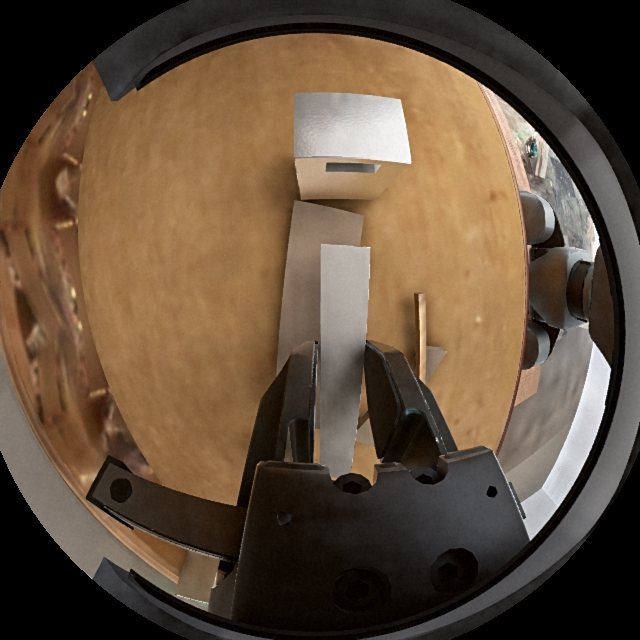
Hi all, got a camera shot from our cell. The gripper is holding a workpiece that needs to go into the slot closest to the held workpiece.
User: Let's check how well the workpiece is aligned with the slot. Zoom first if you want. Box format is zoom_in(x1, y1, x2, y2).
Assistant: zoom_in(200, 130, 490, 420)
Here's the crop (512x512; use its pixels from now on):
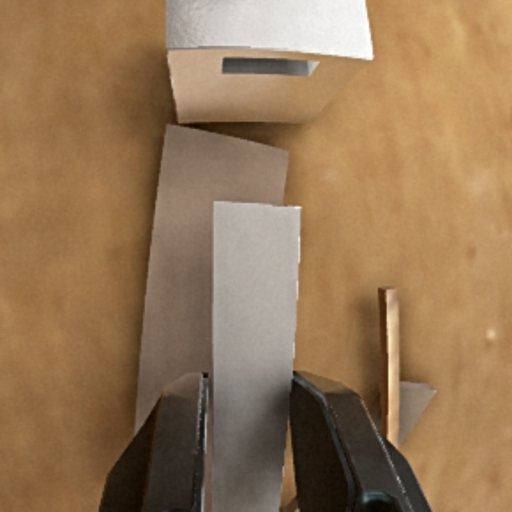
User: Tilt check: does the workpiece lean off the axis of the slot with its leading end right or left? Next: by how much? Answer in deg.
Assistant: 3° right
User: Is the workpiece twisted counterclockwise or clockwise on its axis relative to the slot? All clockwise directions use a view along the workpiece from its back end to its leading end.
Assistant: counterclockwise
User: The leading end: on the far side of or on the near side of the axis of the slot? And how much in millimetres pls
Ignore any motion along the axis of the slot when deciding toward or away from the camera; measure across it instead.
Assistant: 2.6 mm to the far side
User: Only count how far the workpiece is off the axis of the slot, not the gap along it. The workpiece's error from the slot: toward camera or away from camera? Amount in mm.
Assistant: Away from camera, 2.6 mm.
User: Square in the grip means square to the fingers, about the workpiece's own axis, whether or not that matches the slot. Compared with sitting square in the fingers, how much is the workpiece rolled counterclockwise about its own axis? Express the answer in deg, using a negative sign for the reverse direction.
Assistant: 8
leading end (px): (257, 203)
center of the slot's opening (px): (269, 66)
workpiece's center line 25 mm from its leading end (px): (254, 307)
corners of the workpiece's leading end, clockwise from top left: (213, 201), (301, 204), (299, 206), (218, 204)
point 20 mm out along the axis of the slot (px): (273, 143)
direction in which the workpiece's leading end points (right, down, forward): [0.02, -0.97, -0.23]
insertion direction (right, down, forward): [-0.03, -0.98, -0.22]
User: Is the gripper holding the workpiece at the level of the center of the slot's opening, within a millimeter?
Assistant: no
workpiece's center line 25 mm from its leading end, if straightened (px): (260, 308)
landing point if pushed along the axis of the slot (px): (252, 71)
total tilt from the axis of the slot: 3°
